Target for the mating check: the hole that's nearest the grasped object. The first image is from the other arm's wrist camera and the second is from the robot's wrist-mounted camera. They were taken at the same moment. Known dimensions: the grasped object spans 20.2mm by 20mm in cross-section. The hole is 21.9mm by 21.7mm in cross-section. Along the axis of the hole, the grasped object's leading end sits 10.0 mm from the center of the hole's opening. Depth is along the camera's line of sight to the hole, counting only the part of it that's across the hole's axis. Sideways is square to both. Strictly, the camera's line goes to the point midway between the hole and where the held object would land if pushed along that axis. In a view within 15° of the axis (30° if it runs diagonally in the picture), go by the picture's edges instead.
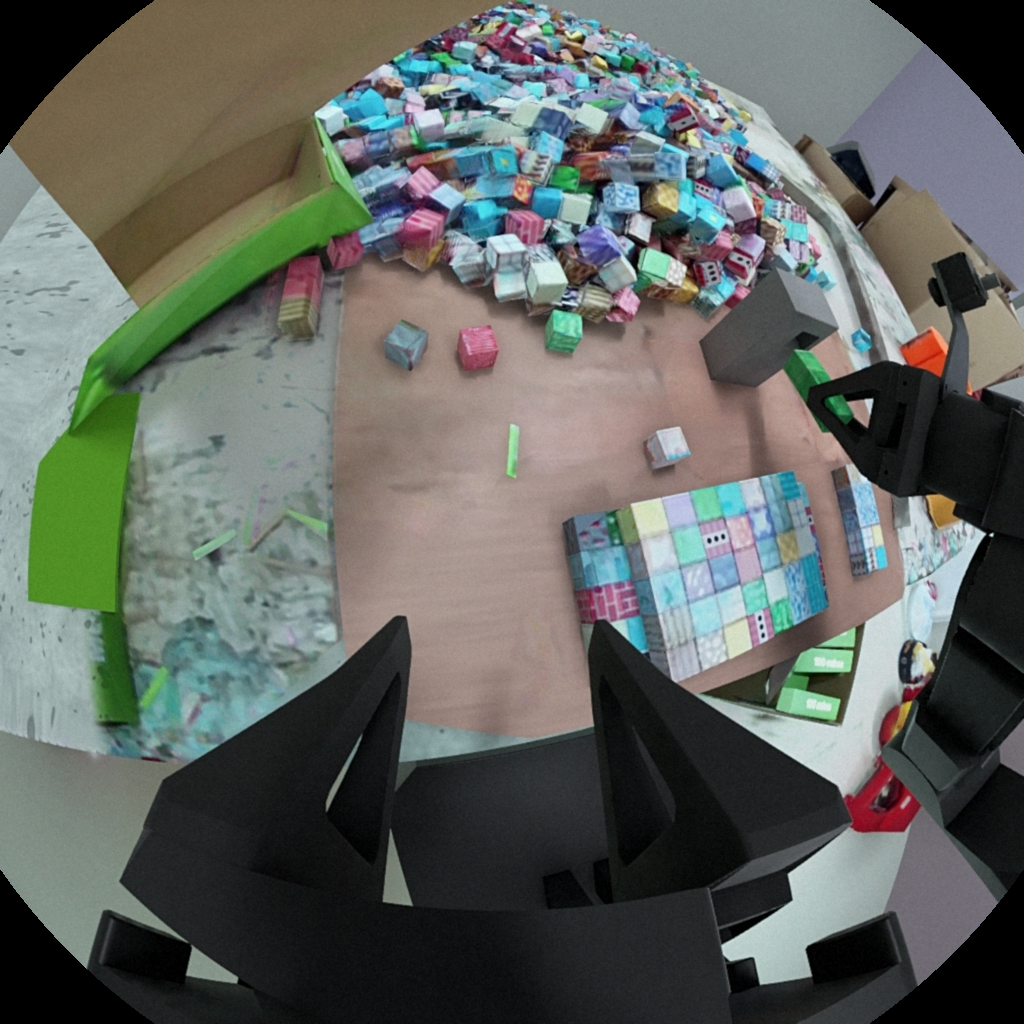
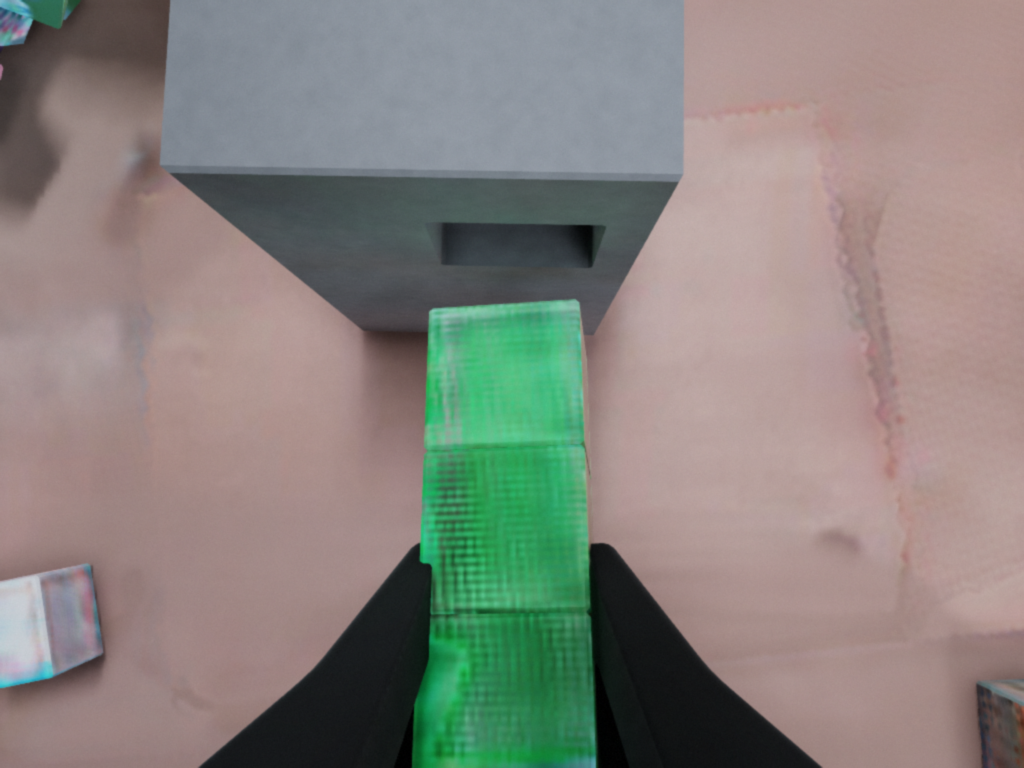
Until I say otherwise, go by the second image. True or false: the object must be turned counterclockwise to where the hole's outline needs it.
False
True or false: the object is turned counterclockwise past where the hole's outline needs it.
True
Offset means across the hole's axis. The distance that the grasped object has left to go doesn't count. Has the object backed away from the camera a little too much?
Yes
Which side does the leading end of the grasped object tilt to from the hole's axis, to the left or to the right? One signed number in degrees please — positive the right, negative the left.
-1.4
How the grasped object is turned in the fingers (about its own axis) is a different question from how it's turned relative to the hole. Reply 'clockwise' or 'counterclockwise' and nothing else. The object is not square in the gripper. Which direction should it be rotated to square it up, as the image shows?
clockwise
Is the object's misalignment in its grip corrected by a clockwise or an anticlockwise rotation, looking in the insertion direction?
Clockwise
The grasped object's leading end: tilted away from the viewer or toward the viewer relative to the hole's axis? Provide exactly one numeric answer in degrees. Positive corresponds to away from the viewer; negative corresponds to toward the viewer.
16.0
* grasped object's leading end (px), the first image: (797, 359)
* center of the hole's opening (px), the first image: (802, 341)
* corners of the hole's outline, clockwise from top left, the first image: (783, 345), (802, 331), (820, 337), (801, 351)
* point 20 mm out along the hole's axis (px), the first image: (811, 365)
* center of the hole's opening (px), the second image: (515, 247)
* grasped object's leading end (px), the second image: (512, 333)
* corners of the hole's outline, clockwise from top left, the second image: (423, 222), (607, 225), (591, 268), (441, 265)
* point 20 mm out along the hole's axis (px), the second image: (512, 397)
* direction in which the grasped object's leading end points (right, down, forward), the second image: [0.00, -0.93, 0.36]
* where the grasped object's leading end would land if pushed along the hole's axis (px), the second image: (514, 265)
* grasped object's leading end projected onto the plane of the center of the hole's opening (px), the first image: (792, 348)
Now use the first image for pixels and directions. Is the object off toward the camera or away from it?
away
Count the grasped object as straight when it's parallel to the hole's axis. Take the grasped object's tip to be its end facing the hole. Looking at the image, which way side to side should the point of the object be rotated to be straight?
Right
